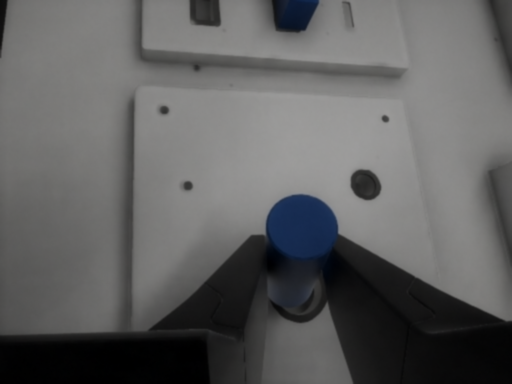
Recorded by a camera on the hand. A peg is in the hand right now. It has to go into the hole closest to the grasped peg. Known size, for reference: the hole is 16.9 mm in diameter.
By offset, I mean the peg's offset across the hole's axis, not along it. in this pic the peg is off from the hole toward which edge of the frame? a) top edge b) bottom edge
a
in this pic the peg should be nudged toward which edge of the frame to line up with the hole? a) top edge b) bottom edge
b
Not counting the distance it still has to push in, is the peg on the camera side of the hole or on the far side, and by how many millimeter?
On the camera side, 4.6 mm.
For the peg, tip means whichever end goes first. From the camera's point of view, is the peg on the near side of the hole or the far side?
The near side.
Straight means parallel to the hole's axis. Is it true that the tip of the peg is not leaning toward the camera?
Yes
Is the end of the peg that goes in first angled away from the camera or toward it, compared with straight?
away
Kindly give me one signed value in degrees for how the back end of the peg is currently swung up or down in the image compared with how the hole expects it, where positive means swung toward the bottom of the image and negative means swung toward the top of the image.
-13°
